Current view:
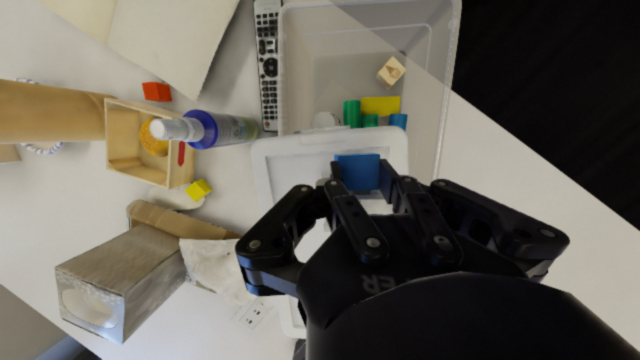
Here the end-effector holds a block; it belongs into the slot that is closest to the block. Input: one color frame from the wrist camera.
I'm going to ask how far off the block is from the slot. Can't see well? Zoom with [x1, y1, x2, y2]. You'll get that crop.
[300, 120, 400, 220]
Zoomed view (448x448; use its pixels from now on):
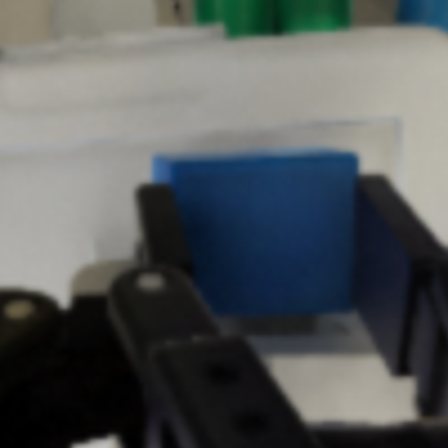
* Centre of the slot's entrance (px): (247,322)
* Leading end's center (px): (250,305)
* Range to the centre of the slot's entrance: 18.2 cm
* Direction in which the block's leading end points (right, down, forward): [0.03, 0.98, 0.21]
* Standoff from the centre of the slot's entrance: 3.9 mm
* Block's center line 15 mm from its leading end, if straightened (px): (252,230)
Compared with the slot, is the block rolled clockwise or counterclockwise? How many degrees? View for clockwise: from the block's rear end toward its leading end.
0°
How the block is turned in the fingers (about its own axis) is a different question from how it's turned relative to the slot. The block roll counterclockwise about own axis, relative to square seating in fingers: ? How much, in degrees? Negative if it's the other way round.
1
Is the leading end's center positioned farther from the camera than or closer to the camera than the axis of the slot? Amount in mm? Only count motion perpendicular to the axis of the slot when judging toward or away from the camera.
Can't tell exactly from this view: somewhere between 12.0 mm closer and 2.0 mm farther. I'd look again from closer, or from another side.
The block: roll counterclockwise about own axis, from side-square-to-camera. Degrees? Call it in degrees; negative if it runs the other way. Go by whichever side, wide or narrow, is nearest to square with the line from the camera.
11
